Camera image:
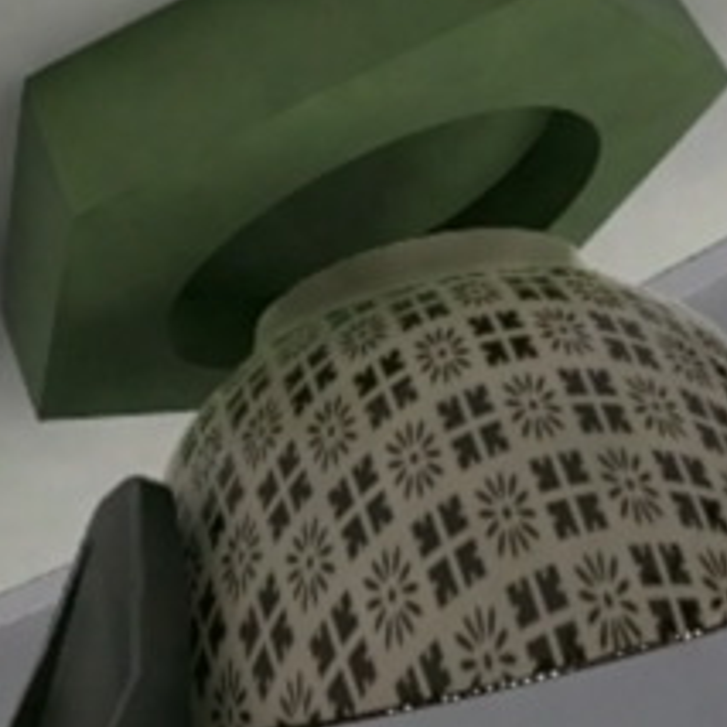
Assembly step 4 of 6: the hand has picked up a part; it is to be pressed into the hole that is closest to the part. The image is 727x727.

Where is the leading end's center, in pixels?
x=420, y=302
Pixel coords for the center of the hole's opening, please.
x=391, y=253
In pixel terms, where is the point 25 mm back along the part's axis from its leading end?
x=457, y=451
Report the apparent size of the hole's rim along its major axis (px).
479
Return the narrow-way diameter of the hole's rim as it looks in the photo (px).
170
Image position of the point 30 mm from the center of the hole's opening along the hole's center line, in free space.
x=473, y=416
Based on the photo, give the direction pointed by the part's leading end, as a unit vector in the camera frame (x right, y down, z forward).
[-0.21, -0.88, 0.42]
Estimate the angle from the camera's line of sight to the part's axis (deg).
70.1
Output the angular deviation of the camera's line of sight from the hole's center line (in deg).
70.0
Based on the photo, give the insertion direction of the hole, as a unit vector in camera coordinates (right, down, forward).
[-0.42, -0.83, 0.37]
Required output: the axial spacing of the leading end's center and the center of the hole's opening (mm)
10
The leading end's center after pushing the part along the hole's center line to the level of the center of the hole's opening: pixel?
x=394, y=251
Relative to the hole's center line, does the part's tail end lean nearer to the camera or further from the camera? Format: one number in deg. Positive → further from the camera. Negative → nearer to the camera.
-3.3
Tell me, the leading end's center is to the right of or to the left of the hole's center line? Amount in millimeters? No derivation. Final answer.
1 mm right
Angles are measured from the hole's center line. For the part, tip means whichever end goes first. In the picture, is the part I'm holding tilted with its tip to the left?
No
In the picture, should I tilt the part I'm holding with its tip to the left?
Yes
